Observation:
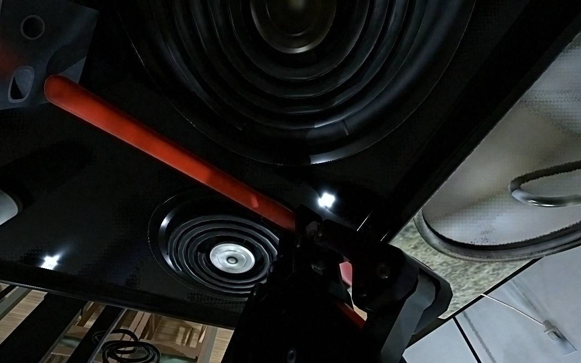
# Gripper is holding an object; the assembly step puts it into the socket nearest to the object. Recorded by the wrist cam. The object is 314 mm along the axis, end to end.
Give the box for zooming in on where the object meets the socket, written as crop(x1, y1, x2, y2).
crop(0, 0, 180, 180)
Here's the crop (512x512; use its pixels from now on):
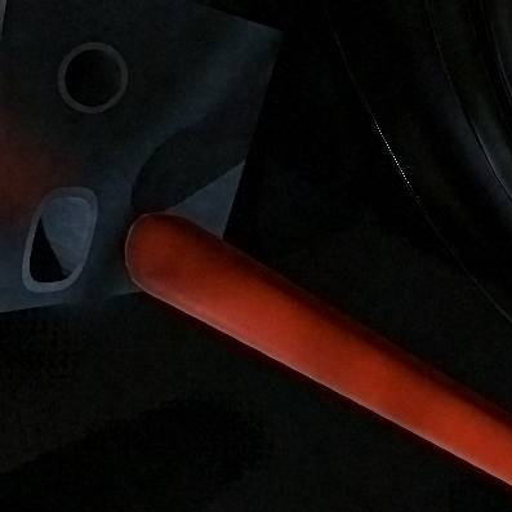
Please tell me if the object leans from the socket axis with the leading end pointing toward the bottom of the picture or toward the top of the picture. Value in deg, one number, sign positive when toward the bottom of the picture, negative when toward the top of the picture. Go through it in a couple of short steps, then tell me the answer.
Leading end at (136, 238)
50 mm back along its center line: (393, 383)
If it were straight, that would be at (396, 381)
The difference has a component of 3.0 px toward the bottom of the picture
At about 4.69 px/mm, that's 3.0 / 4.69 = 0.6 mm
Its rear end leans asin(0.6 / 50) = 1° that way, so its leading end points toward the top of the picture
Final answer: -1
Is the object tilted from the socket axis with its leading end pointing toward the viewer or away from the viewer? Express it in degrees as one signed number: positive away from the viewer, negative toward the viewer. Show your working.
Leading end at (136, 238)
50 mm back along its center line: (393, 383)
If it were straight, that would be at (396, 381)
The difference has a component of 1.5 px toward the viewer
At about 1.58 px/mm, that's 1.5 / 1.58 = 0.9 mm
Its rear end leans asin(0.9 / 50) = 1° that way, so its leading end points away from the viewer
Final answer: 1
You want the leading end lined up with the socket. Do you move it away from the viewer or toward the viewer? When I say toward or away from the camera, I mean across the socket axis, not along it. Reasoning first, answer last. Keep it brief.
Leading end at (136, 238), socket at (60, 240)
Gap along the axis ≈ 6.7 mm
Pushed straight in, it lands at (97, 216)
Its miss has a component of 13.1 px away from the viewer
Scale that way ≈ 4.52 px/mm
Offset = 13.1 / 4.52 = 2.9 mm
Final answer: Toward
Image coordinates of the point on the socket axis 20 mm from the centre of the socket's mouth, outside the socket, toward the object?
(180, 304)
